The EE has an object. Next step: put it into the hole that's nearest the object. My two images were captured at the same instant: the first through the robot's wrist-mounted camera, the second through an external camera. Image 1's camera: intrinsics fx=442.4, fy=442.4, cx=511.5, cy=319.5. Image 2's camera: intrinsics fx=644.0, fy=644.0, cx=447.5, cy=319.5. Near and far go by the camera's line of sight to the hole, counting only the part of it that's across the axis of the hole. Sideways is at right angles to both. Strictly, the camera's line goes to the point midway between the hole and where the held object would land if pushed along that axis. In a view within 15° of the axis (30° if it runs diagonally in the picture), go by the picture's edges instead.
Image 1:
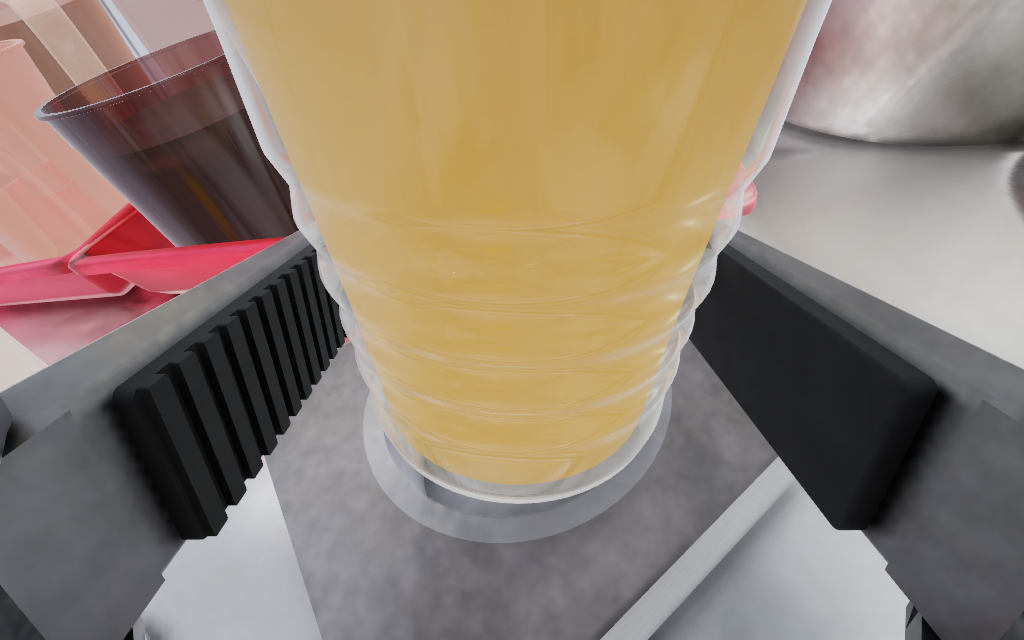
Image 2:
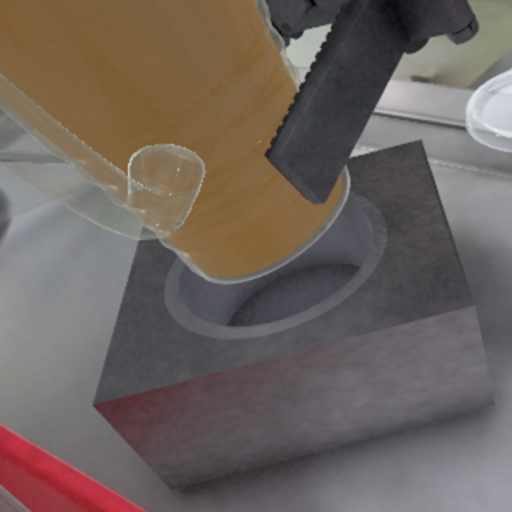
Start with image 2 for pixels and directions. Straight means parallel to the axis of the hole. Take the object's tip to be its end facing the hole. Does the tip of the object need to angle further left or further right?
Further left
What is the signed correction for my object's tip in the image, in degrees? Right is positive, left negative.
-12°
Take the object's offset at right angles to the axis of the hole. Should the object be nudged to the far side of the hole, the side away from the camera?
No
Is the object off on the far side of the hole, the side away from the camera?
Yes
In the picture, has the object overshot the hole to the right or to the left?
It has overshot to the right.
